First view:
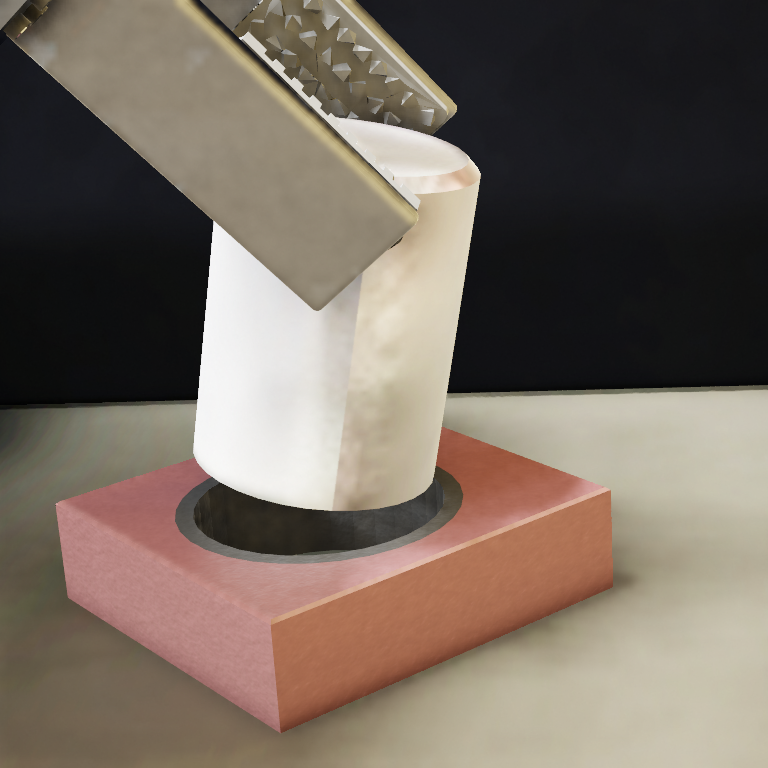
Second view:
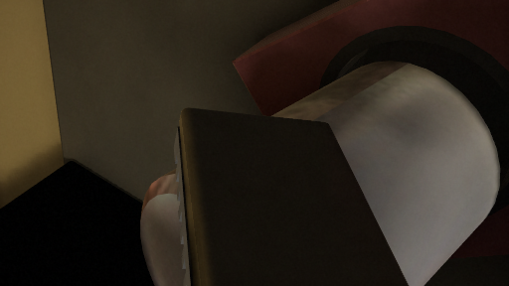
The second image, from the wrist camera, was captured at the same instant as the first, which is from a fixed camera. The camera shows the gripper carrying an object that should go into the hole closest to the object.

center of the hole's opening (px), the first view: (319, 502)
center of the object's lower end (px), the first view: (313, 463)
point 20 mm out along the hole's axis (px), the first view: (310, 400)
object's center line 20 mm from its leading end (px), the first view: (326, 362)
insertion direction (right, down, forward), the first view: [0.06, 0.94, 0.33]
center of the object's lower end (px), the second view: (406, 151)
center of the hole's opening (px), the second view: (416, 132)
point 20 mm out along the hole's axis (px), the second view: (383, 177)
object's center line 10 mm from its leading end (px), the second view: (381, 170)
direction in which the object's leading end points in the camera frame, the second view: [0.69, -0.41, 0.60]
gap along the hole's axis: 7.3 mm
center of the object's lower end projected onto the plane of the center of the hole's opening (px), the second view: (417, 136)
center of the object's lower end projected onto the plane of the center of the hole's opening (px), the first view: (316, 500)
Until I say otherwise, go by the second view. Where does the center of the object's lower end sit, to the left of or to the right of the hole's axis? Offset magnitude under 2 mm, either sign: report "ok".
ok
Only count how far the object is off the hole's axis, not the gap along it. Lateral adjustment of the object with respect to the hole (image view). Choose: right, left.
Left
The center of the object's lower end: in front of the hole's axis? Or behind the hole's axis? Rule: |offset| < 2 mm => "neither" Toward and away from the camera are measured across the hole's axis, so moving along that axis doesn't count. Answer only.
neither
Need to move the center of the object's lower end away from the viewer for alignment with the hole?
no
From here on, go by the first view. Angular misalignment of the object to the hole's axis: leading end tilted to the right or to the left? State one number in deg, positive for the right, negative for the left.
-11
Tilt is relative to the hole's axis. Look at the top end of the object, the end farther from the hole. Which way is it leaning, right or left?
Right
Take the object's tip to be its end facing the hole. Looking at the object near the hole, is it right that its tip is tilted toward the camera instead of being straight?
No
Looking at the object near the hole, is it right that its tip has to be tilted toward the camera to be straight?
Yes
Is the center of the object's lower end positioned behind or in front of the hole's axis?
behind
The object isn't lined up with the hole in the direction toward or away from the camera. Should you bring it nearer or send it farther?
Nearer
